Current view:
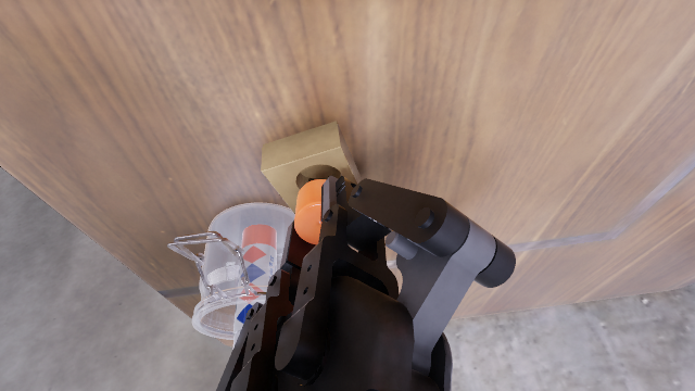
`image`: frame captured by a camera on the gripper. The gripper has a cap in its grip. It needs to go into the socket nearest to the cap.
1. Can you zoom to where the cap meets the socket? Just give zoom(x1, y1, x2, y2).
zoom(270, 150, 390, 270)
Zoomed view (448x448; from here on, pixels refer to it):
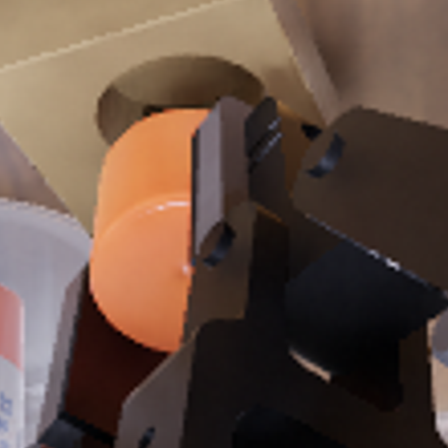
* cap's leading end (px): x=190, y=187
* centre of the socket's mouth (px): x=184, y=115
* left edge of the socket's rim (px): x=96, y=122
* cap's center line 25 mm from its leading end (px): x=188, y=280
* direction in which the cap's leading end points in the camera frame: [-0.06, -0.50, 0.87]
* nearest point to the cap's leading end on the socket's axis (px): x=190, y=188
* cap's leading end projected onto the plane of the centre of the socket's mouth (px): x=183, y=114

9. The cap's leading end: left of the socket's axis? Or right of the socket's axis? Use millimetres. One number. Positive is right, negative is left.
-0.1

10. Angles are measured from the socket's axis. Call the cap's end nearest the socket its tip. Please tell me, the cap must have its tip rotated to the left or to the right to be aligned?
To the left.

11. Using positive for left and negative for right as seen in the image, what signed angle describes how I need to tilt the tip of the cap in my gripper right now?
3°

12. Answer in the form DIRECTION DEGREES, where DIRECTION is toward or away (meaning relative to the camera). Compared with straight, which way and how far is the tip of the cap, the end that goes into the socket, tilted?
away 22

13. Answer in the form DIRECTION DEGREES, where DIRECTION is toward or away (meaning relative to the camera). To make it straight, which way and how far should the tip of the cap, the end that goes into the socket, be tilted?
toward 22
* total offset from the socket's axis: 0.3 mm
